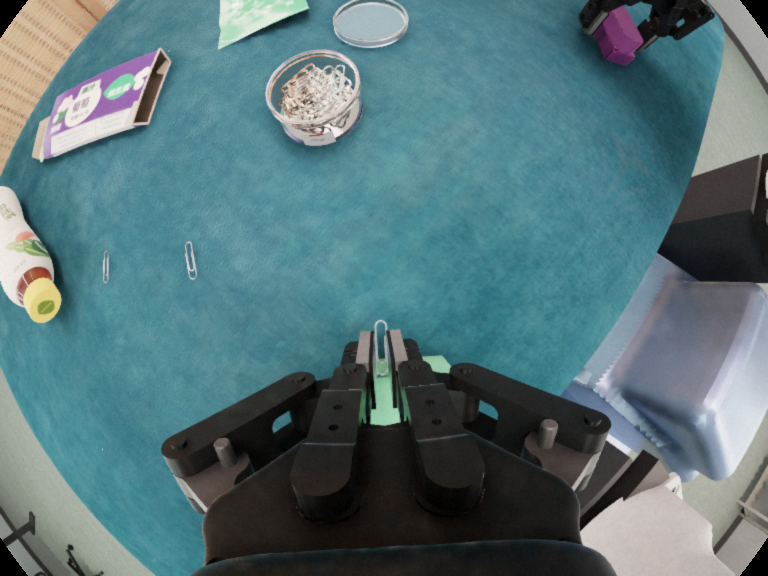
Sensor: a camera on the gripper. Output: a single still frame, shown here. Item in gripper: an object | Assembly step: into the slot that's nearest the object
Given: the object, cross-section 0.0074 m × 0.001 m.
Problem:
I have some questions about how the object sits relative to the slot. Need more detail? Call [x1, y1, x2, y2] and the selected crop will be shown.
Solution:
[320, 310, 430, 420]
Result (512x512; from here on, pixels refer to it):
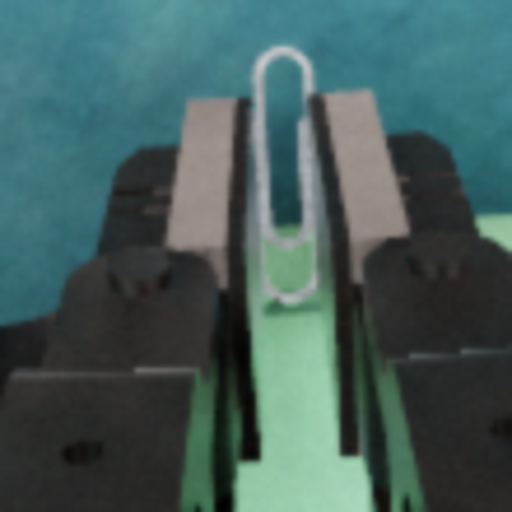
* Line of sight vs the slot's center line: 73 degrees
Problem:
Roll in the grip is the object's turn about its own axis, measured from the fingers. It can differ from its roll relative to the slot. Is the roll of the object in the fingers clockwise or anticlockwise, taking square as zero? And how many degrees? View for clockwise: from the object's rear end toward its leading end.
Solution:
Unclear from this view: probably between 17 degrees clockwise and 15 degrees anticlockwise. A closer look or another angle would help.
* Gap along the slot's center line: 1.9 mm
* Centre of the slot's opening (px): x=306, y=295
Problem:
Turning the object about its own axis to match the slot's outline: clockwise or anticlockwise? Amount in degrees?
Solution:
Unclear from this view: somewhere between 11 degrees clockwise and 21 degrees anticlockwise. I'd look again from closer, or from another side.
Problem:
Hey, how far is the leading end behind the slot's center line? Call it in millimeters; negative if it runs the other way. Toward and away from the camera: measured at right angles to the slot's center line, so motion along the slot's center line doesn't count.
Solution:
-8.5
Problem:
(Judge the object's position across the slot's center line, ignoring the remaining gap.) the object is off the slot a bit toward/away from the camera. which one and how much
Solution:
toward, 8.5 mm
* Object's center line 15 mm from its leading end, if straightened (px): x=285, y=168
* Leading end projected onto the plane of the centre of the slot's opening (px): x=292, y=318
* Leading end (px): x=291, y=301
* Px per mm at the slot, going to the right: 8.7
